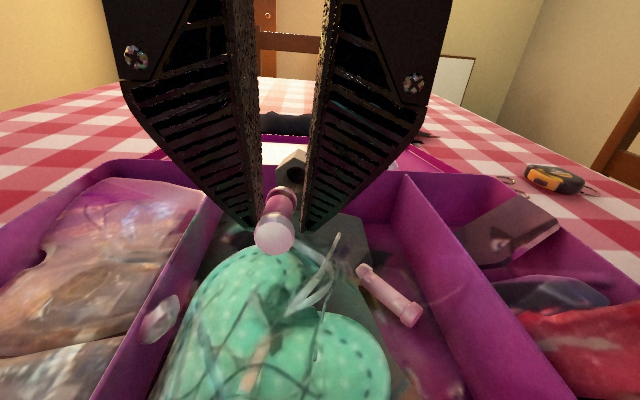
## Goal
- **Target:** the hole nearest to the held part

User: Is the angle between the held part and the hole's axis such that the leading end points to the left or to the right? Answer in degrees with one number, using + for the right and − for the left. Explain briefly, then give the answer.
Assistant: Leading end at (282, 200)
30 mm back along its center line: (271, 228)
If it were straight, that would be at (270, 227)
The difference has a component of 0.2 px to the right
At about 3.15 px/mm, that's 0.2 / 3.15 = 0.1 mm
Its tail end leans asin(0.1 / 30) = 0° that way
Answer: 0

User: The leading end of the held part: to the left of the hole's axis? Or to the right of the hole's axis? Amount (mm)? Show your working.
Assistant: Leading end at (282, 200), hole at (296, 180)
Gap along the axis ≈ 31.8 mm
Pushed straight in, it lands at (289, 182)
Its miss has a component of 6.9 px to the left
Scale that way ≈ 1.9 px/mm
Offset = 6.9 / 1.9 = 3.6 mm
Answer: left, 3.6 mm

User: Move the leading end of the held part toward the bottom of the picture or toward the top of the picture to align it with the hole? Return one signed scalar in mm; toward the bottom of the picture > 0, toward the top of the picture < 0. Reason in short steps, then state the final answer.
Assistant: Leading end at (282, 200), hole at (296, 180)
Gap along the axis ≈ 31.8 mm
Pushed straight in, it lands at (289, 182)
Its miss has a component of 2.8 px toward the bottom of the picture
Scale that way ≈ 1.85 px/mm
Offset = 2.8 / 1.85 = 1.5 mm
Answer: -1.5

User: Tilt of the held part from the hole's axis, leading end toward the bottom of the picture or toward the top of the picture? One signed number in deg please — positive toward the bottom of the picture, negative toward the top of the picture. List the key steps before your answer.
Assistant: Leading end at (282, 200)
30 mm back along its center line: (271, 228)
If it were straight, that would be at (270, 227)
The difference has a component of 1.6 px toward the bottom of the picture
At about 2.93 px/mm, that's 1.6 / 2.93 = 0.5 mm
Its tail end leans asin(0.5 / 30) = 1° that way, so its leading end points toward the top of the picture
Answer: -1

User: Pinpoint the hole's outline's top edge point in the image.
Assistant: (295, 166)

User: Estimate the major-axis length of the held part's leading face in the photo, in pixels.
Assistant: 30 px

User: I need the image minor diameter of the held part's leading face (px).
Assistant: 28 px

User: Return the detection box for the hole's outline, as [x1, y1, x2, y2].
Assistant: [282, 166, 309, 192]

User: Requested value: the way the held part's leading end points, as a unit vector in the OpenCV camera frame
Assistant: [-0.01, -0.30, 0.95]

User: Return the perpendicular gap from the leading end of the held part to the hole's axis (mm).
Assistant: 3.9 mm

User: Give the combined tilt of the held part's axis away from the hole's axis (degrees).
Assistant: 1°
